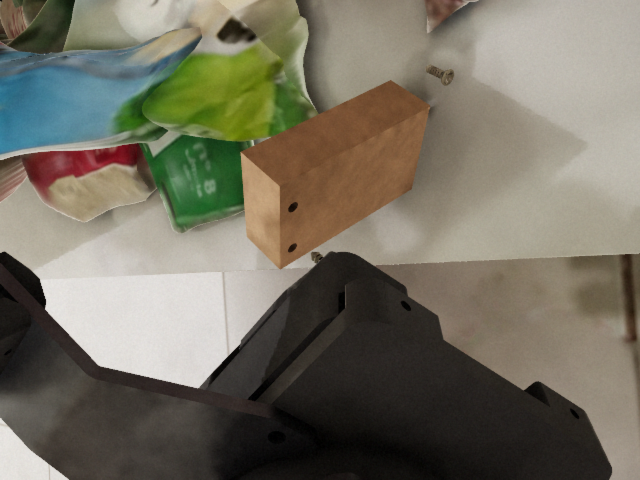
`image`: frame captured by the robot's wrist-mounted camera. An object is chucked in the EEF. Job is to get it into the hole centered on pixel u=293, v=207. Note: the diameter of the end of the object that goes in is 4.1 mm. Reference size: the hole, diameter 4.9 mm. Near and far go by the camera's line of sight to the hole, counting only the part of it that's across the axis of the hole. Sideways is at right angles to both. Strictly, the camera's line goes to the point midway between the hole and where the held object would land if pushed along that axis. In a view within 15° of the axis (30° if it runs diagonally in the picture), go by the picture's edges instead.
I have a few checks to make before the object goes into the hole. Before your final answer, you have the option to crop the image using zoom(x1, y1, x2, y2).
zoom(240, 160, 350, 270)
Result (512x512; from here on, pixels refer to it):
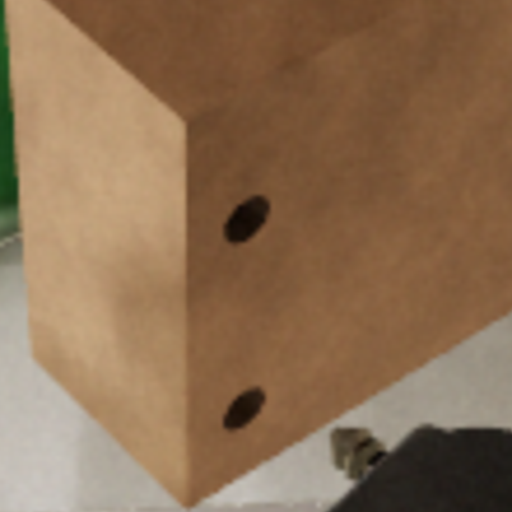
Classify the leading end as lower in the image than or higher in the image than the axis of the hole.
Lower
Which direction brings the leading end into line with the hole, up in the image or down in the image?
Up
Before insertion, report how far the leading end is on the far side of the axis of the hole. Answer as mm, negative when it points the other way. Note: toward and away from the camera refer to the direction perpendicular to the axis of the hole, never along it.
-4.1
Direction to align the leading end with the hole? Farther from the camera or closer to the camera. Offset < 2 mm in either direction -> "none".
Farther
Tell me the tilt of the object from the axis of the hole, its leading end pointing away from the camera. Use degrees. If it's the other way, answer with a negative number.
-3
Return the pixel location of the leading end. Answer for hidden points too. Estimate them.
(335, 433)
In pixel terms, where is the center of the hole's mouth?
(247, 219)
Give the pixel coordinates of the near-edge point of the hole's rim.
(235, 208)
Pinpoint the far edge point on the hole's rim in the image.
(258, 231)
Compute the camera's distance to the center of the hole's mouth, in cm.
23.4 cm
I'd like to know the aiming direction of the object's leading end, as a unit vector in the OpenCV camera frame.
[-0.68, -0.59, 0.43]
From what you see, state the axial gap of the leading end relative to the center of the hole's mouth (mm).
22.4 mm
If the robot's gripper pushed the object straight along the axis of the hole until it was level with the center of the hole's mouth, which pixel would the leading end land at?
(162, 273)
